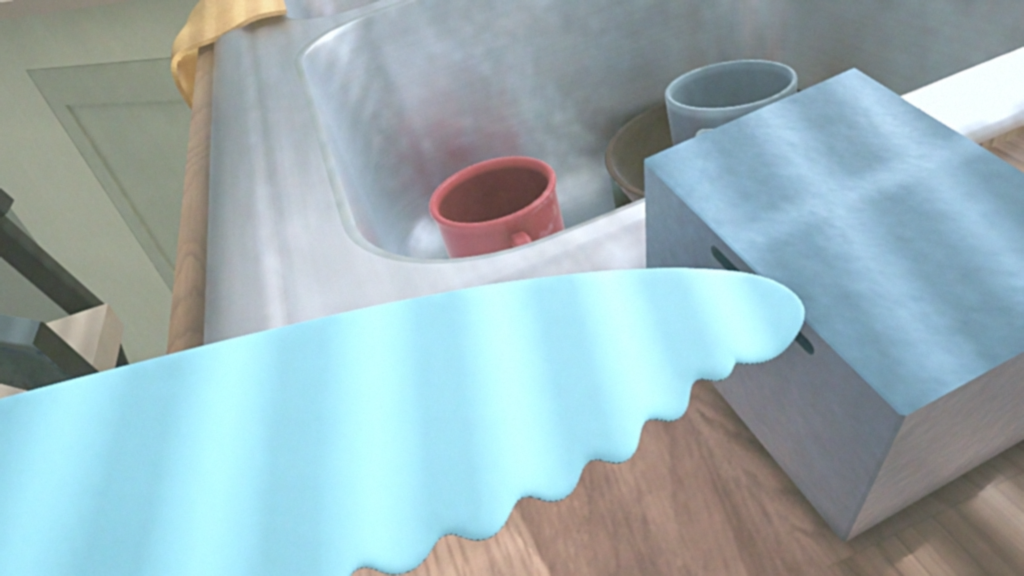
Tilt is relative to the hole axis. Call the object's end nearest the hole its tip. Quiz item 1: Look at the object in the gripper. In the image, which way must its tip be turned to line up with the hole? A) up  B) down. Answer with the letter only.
A
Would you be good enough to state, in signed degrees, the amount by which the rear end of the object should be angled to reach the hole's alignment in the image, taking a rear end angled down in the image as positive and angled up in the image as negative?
+10°
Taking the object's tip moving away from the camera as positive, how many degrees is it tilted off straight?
11°
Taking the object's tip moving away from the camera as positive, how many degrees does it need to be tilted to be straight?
-11°
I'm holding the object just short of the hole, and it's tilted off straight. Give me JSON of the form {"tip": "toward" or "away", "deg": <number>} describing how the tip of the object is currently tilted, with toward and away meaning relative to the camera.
{"tip": "away", "deg": 11}
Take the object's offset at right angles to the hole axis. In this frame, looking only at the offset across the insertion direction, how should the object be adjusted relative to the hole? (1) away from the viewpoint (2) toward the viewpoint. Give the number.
1
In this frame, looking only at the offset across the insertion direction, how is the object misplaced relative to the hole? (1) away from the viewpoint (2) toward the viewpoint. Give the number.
2
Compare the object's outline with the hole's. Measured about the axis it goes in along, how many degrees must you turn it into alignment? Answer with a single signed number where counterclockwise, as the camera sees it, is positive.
+6 degrees
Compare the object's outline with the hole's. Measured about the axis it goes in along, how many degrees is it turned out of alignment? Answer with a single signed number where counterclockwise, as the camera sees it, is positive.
-6 degrees
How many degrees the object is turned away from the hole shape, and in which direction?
6° clockwise
